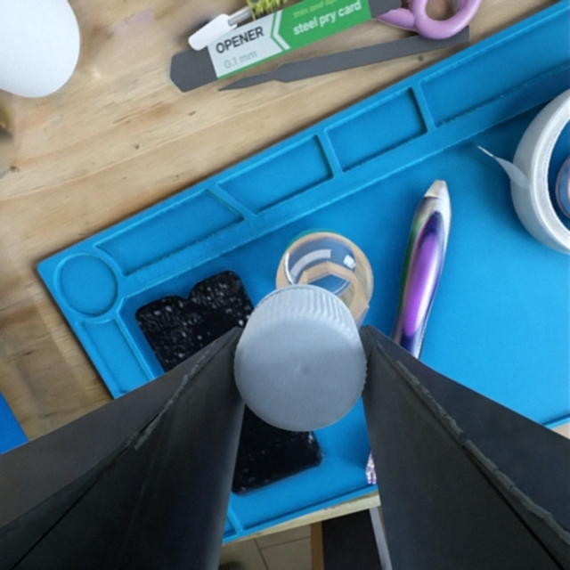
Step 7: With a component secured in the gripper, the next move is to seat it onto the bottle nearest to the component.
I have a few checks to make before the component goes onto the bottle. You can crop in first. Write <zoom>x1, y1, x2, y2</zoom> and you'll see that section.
<zoom>190, 220, 400, 430</zoom>
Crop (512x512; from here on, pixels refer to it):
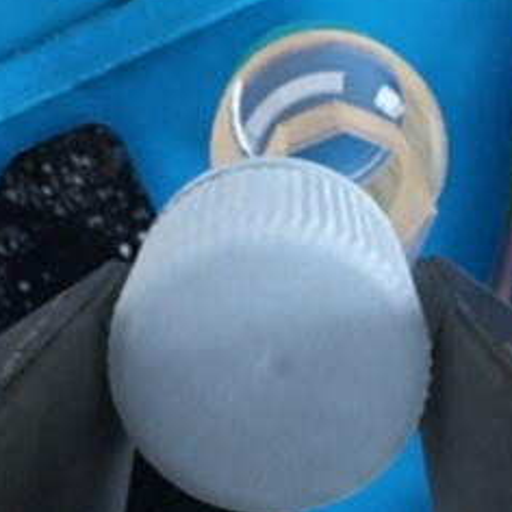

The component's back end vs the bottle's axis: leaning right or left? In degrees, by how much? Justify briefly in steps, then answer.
Leading end at [271, 284]
20 mm back along its center line: [267, 361]
If it were straight, that would be at [270, 357]
The difference has a component of 3.8 px left
At about 10.23 px/mm, that's 3.8 / 10.23 = 0.4 mm
Its back end leans asin(0.4 / 20) = 1° that way, so its leading end points right
Answer: left, 1°

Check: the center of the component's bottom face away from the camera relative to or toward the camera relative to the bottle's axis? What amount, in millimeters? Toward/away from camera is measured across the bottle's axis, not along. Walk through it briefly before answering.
Leading end at [271, 284], bottle at [343, 212]
Gap along the axis ≈ 22.9 mm
Pushed straight on, it lands at [272, 228]
Its miss has a component of 7.6 px away from the camera
Scale that way ≈ 6.65 px/mm
Offset = 7.6 / 6.65 = 1.1 mm
Answer: away, 1.1 mm

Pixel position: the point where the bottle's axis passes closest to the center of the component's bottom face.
[358, 265]
